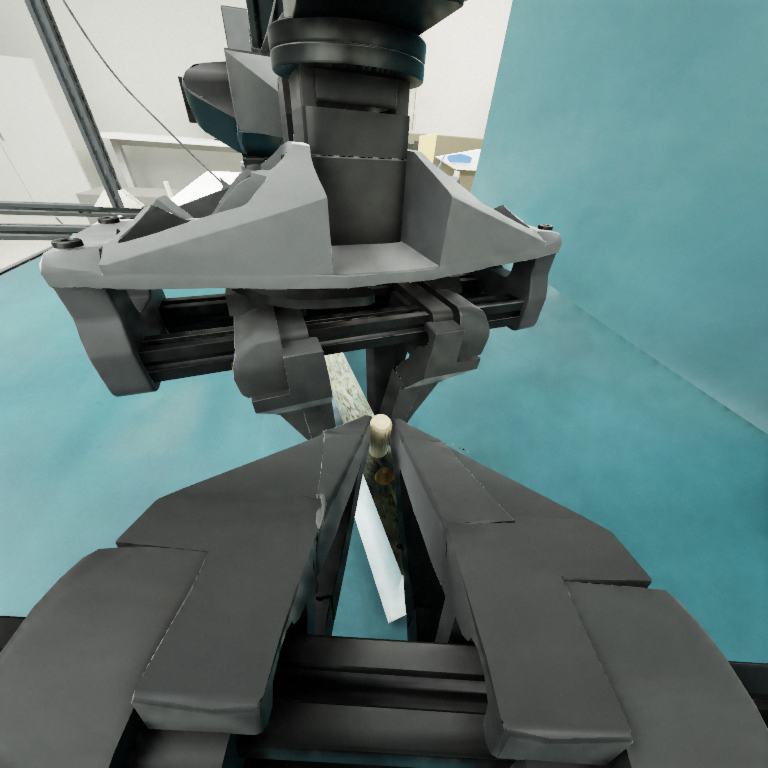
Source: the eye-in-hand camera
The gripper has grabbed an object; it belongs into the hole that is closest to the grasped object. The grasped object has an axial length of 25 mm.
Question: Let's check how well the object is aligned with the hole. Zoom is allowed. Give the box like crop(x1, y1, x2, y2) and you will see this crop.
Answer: crop(280, 350, 420, 490)
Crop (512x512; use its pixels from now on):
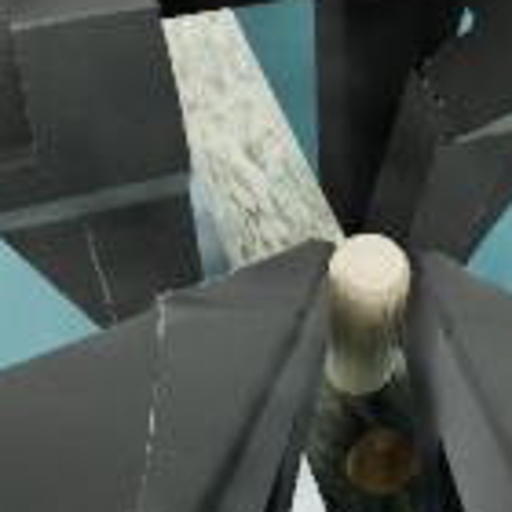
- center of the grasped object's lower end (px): (357, 368)
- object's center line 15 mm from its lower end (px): (365, 306)
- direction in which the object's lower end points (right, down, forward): [-0.07, 0.60, 0.80]
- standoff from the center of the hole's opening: 3.2 mm
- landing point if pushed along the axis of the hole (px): (356, 386)
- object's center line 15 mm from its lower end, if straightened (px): (365, 278)
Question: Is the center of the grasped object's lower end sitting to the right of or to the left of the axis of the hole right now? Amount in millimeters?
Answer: 3.8 mm left
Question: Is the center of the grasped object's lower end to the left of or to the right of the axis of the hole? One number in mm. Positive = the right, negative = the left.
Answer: -3.8
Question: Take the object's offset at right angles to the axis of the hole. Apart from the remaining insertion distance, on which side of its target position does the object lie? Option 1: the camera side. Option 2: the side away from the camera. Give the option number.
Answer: 2
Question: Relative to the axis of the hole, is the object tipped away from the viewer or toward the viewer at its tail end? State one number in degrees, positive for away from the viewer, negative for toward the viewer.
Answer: -14
